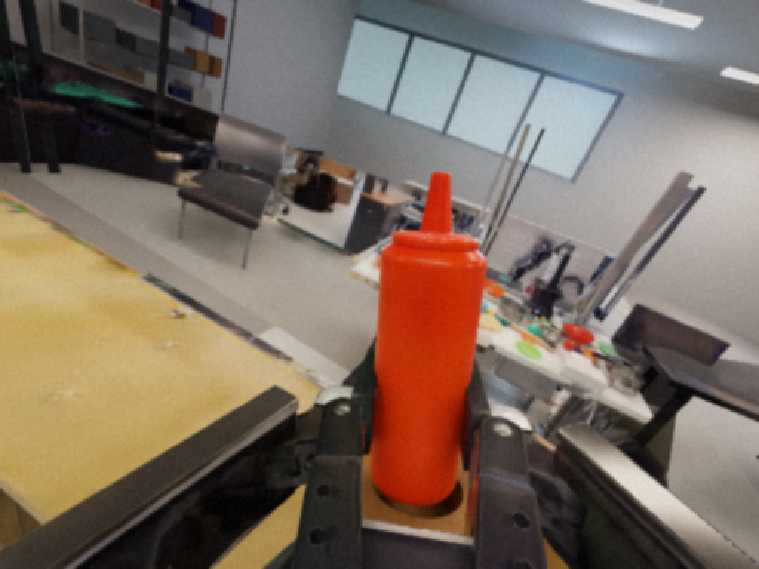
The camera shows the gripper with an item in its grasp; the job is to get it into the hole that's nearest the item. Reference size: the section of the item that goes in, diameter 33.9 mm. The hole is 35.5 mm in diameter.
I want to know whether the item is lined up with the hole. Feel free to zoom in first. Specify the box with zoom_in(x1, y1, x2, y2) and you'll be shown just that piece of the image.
zoom_in(220, 159, 630, 569)
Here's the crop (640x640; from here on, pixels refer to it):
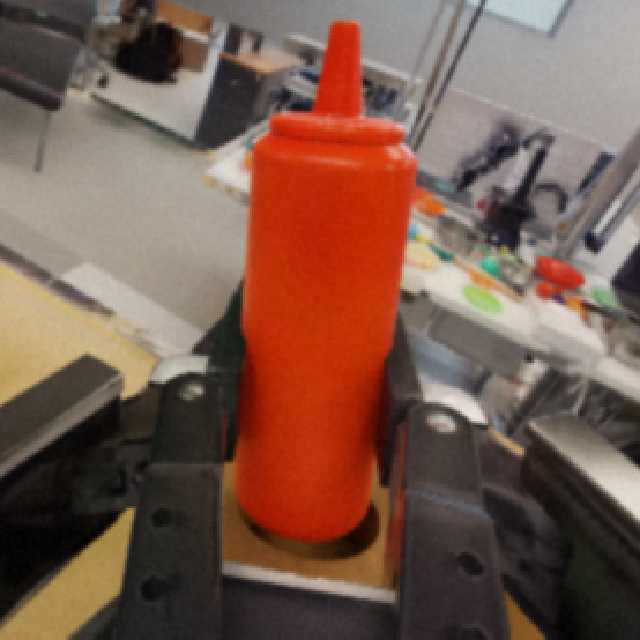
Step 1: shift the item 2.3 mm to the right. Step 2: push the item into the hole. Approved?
No. Tilt the item's tail end 8.6° further from the camera, pivoting on its leading end. Then make that move, and guide it straight in.
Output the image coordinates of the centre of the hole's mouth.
(307, 506)
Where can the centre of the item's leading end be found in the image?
(299, 489)
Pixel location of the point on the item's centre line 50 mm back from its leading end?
(318, 304)
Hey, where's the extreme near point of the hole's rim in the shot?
(301, 558)
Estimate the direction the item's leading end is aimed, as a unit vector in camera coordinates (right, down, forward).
[-0.06, 0.97, 0.23]
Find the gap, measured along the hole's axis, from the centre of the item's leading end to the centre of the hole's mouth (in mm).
3.7 mm
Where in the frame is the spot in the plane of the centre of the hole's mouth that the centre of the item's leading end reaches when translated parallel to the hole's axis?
(298, 504)
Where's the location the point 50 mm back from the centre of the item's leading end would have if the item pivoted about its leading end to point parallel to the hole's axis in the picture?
(323, 293)
